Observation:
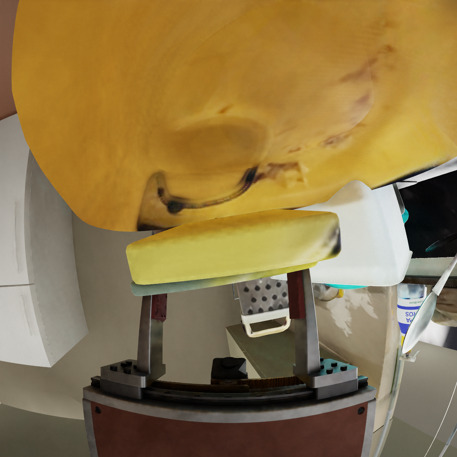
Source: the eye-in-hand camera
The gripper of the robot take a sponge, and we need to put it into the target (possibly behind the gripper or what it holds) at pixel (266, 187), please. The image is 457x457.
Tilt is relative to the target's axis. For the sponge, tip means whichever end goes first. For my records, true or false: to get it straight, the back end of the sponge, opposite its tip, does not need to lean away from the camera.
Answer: True

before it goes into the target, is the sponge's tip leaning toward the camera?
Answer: yes

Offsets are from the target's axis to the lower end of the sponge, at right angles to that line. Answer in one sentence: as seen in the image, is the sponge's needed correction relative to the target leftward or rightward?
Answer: Its needed correction is rightward.

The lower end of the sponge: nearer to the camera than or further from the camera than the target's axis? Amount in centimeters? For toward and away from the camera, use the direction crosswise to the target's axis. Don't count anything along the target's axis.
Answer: Hard to tell from this view: probably between 0.70 cm further and 1.70 cm further. I'd look again from closer, or from another side.

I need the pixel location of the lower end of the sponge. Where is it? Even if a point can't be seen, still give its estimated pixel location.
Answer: (229, 219)

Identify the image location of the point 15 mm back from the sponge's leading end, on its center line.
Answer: (233, 243)

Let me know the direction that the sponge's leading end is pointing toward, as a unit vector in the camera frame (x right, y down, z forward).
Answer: [-0.16, -0.98, -0.09]

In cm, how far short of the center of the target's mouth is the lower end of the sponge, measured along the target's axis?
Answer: 1.29 cm

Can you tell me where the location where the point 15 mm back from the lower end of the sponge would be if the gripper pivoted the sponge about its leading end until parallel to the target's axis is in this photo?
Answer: (233, 244)

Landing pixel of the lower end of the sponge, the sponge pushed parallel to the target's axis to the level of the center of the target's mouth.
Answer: (226, 198)

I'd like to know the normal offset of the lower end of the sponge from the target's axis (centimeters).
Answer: 2.67
